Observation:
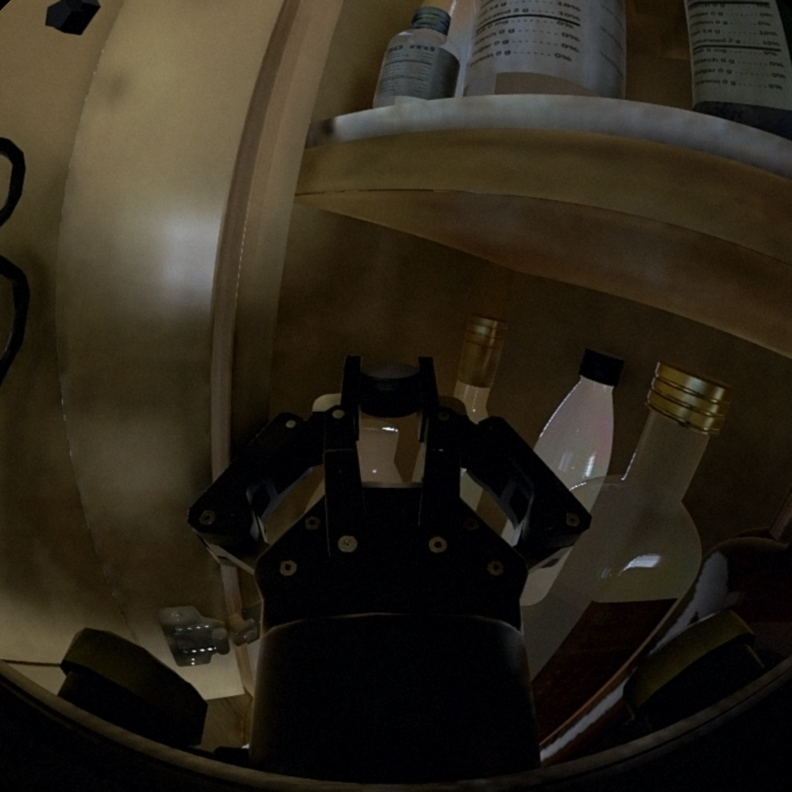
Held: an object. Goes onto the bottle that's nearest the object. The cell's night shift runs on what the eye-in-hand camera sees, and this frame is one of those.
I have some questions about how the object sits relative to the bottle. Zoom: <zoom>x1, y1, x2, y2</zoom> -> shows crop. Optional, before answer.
<zoom>330, 370, 440, 480</zoom>
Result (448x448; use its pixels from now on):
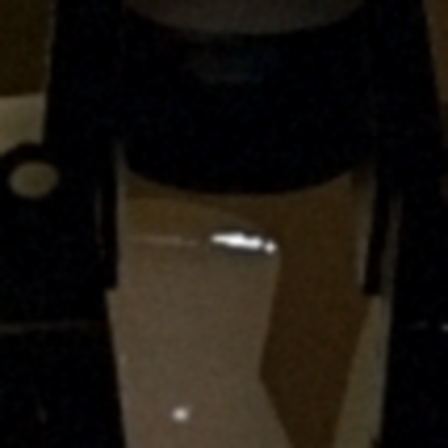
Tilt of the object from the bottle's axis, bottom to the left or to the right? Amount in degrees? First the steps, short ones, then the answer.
Bottom at [236, 148]
10 mm back along its center line: [238, 69]
If it were straight, that would be at [250, 69]
The difference has a component of 12.1 px to the left
At about 8.4 px/mm, that's 12.1 / 8.4 = 1.4 mm
Its rear end leans asin(1.4 / 10) = 8° that way, so its bottom points to the right
Answer: right, 8 degrees
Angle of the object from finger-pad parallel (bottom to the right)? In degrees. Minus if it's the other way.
0
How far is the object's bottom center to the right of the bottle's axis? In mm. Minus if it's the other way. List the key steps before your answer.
Bottom at [236, 148], bottle at [181, 240]
Gap along the axis ≈ 13.1 mm
Pushed straight on, it lands at [219, 246]
Its miss has a component of 38.1 px to the right
Scale that way ≈ 8.06 px/mm
Offset = 38.1 / 8.06 = 4.7 mm
Answer: 4.7
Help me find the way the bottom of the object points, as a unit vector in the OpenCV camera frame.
[-0.03, 0.94, 0.35]
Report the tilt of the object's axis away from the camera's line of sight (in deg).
68 degrees
